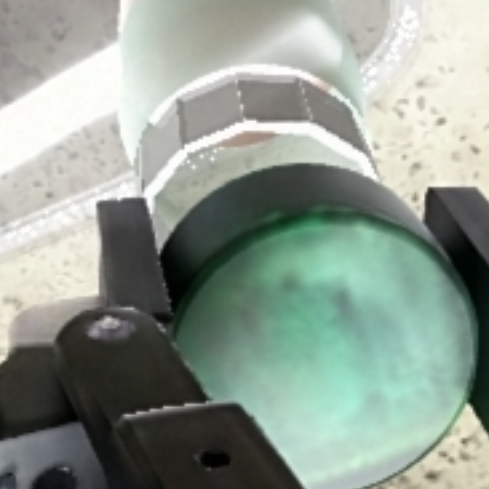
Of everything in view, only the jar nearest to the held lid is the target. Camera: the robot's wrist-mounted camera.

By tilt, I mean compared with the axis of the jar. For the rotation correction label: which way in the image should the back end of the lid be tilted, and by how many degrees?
Left, 5.1°
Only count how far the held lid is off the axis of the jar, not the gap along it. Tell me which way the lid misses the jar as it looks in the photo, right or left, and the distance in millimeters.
Right, 2 millimeters
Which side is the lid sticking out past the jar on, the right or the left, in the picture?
right
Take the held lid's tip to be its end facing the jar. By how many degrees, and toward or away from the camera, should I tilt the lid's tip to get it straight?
11.3 degrees, toward the camera.
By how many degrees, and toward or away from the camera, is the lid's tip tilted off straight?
11.3 degrees, away from the camera.
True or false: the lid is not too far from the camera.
False
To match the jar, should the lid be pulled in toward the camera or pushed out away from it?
Pulled in
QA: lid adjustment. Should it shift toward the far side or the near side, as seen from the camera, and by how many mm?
Near side, 7 mm
